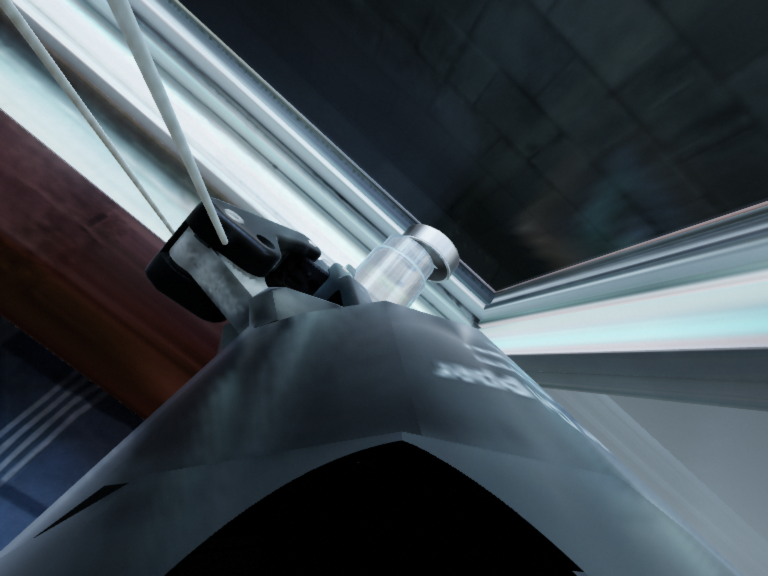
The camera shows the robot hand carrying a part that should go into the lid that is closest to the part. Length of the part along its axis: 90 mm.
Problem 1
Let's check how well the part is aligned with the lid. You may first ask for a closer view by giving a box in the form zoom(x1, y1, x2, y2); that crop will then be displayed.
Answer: zoom(360, 210, 470, 320)
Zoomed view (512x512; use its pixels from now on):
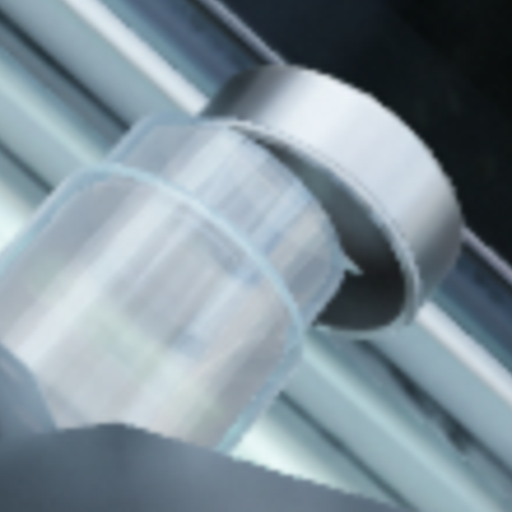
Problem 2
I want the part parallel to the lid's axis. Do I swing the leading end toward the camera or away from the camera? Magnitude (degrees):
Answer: toward, 1°
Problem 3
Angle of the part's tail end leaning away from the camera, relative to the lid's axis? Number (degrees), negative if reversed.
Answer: -1
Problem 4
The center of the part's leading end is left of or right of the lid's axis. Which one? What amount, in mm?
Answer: left, 8.7 mm
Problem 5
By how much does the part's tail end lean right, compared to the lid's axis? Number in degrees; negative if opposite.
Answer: 0
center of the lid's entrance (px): (287, 237)
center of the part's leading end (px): (231, 212)
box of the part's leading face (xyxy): [127, 111, 344, 303]
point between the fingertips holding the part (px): (38, 428)
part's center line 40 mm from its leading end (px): (68, 411)
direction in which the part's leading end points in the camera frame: [0.59, -0.72, 0.35]
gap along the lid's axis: 2.8 mm
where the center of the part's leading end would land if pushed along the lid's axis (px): (242, 199)
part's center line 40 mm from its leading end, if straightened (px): (67, 411)
